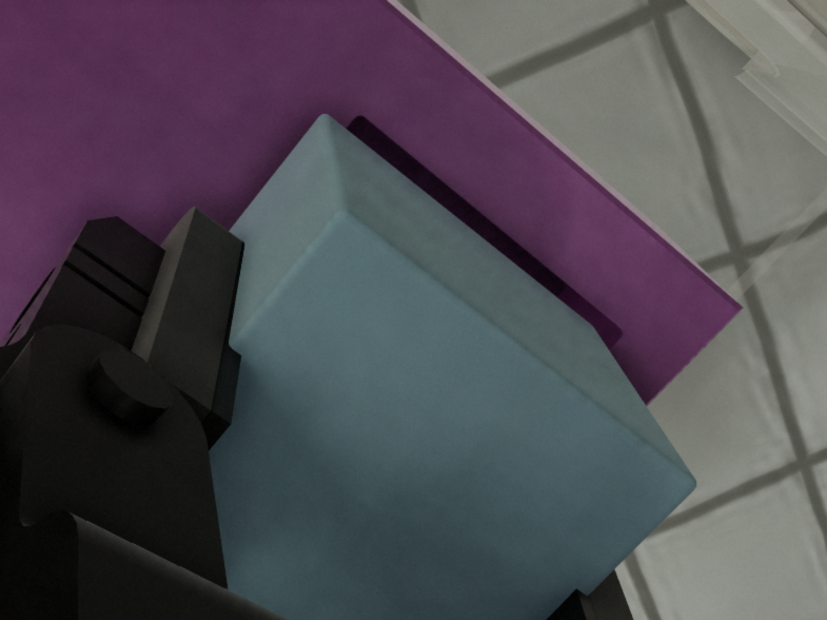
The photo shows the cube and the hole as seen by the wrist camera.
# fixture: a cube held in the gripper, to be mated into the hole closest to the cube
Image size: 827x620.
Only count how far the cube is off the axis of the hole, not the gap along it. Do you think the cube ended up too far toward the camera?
Yes
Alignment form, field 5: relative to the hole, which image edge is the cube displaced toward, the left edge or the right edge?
Left edge
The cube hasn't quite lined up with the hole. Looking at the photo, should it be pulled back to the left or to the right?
It should be pulled back to the right.
